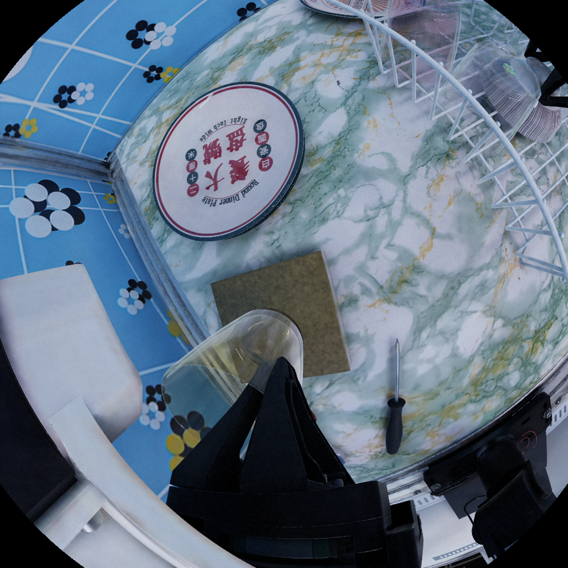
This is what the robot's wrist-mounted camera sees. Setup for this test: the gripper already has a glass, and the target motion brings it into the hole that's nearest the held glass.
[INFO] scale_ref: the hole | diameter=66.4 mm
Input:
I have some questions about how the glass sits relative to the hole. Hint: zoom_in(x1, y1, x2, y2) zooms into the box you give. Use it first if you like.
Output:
zoom_in(180, 280, 370, 470)
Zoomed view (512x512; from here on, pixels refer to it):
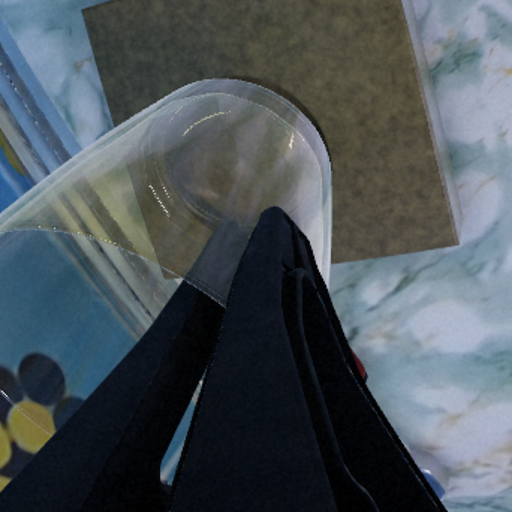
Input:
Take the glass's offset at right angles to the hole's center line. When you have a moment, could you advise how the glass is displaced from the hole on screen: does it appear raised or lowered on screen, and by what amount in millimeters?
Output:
Raised, 11.6 mm
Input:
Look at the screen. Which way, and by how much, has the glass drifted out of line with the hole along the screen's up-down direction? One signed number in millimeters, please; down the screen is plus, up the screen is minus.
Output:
-11.6 mm
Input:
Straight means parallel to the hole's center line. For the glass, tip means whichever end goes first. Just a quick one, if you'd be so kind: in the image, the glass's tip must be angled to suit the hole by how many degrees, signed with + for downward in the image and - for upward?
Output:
+11°
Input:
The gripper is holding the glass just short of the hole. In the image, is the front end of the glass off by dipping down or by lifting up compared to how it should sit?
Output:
up
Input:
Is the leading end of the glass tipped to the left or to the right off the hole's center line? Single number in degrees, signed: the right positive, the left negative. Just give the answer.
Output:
-4
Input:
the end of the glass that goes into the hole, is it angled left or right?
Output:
left
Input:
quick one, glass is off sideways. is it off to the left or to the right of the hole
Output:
to the right
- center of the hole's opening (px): (243, 163)
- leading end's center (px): (236, 164)
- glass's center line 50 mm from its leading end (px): (181, 262)
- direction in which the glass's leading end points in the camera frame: [0.22, -0.30, 0.93]
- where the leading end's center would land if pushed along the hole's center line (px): (267, 136)
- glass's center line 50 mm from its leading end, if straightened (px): (163, 227)
